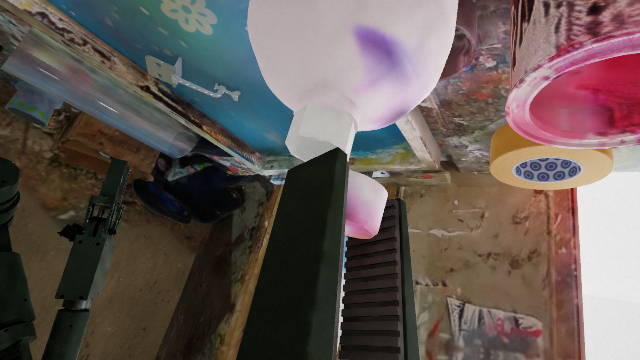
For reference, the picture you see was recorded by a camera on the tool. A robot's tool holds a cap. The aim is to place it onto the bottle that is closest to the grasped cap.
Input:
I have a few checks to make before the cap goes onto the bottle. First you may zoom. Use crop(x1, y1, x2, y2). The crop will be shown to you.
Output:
crop(270, 100, 470, 300)
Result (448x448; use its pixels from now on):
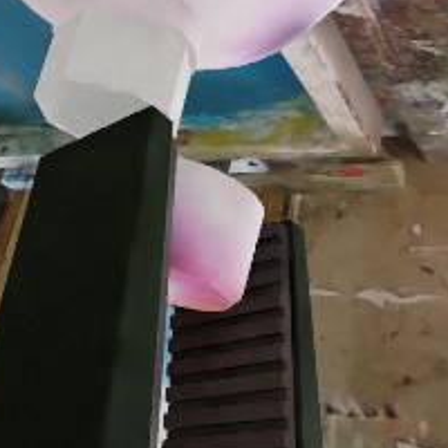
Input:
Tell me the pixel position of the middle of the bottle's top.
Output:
(104, 119)
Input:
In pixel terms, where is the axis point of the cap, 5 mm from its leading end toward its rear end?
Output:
(175, 220)
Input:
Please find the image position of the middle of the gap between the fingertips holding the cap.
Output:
(177, 213)
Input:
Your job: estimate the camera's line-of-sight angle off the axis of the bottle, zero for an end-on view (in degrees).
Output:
65 deg
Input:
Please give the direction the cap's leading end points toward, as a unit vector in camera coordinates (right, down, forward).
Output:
[0.32, -0.88, 0.34]
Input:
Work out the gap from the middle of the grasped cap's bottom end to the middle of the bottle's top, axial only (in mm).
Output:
4 mm
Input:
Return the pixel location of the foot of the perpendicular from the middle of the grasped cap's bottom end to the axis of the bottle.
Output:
(97, 143)
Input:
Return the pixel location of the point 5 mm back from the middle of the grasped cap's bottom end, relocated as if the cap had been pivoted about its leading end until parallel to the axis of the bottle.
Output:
(177, 220)
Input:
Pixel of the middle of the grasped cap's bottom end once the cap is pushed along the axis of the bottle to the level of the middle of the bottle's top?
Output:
(189, 169)
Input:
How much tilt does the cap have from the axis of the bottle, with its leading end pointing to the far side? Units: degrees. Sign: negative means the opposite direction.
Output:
0
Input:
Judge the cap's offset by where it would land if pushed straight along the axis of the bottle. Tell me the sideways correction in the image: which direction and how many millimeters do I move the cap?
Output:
Left, 15 mm
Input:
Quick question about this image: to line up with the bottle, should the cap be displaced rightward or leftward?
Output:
It should be displaced leftward.
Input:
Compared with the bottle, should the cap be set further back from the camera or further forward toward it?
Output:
Further forward
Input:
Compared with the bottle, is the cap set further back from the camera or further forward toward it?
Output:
Further back
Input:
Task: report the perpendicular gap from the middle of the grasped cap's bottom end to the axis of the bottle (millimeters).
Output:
19 mm
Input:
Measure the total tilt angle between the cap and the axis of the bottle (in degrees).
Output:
5 deg
